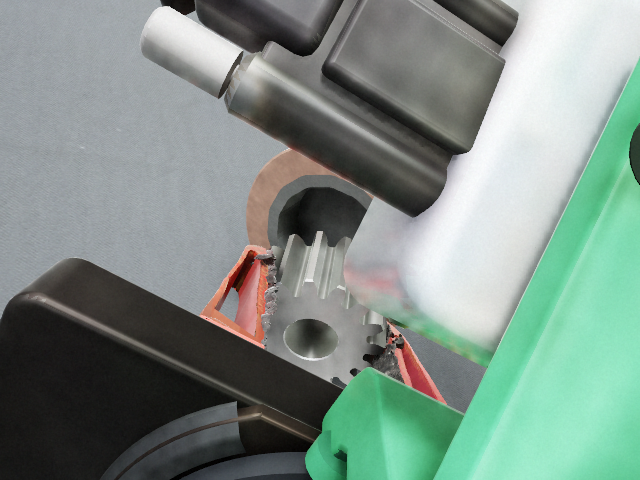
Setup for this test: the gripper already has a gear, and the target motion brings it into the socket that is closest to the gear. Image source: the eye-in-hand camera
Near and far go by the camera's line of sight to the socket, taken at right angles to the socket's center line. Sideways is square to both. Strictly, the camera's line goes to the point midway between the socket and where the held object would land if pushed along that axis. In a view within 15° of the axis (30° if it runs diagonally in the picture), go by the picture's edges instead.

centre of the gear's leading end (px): (321, 286)
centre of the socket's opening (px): (329, 246)
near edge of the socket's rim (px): (368, 210)
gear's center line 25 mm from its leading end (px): (311, 339)
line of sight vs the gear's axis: 38°
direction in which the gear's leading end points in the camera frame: [0.12, -0.53, 0.84]
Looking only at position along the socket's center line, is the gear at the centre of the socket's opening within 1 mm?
no
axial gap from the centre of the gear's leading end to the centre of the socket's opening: 20.2 mm
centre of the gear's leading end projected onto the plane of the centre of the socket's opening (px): (349, 259)
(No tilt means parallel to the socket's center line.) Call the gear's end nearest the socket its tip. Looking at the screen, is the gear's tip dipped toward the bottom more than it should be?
No
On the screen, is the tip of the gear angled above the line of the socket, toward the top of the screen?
Yes
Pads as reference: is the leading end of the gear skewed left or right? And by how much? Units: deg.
0°
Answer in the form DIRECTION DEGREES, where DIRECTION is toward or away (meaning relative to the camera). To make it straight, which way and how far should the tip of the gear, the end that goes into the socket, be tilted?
toward 11
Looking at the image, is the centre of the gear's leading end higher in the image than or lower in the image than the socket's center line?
lower
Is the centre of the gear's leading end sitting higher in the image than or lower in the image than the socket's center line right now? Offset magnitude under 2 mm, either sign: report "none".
lower
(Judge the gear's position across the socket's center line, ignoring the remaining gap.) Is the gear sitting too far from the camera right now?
No
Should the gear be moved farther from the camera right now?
Yes
